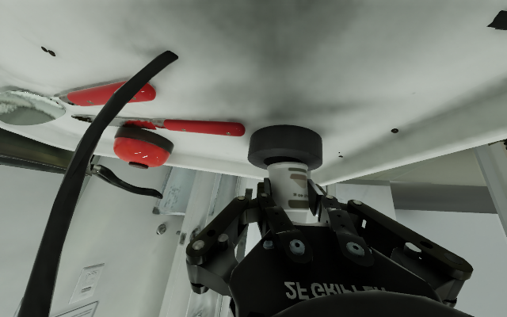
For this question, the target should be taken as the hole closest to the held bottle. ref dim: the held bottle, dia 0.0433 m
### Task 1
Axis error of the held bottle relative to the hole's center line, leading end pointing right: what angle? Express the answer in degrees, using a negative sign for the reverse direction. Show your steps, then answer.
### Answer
Leading end at x=286, y=167
50 mm back along its center line: x=288, y=215
If it were straight, that would be at x=284, y=215
The difference has a component of 4.8 px right
At about 1.03 px/mm, that's 4.8 / 1.03 = 4.7 mm
Its tail end leans asin(4.7 / 50) = 5° that way, so its leading end points left
So: -5
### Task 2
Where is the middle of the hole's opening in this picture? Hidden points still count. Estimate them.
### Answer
x=283, y=163
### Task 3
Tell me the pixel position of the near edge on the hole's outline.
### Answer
x=283, y=156
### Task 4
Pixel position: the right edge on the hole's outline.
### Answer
x=303, y=164
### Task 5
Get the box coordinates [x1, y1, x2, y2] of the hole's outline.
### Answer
[263, 156, 303, 169]
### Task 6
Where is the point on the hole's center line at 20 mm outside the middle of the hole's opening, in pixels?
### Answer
x=281, y=180
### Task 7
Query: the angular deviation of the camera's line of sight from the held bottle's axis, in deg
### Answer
76
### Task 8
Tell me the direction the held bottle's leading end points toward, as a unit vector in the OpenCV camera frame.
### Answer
[0.03, -0.95, 0.30]
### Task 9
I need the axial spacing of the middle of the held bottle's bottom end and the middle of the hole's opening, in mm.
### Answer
6.3
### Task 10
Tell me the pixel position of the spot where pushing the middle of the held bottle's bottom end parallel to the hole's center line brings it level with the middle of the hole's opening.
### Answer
x=287, y=161
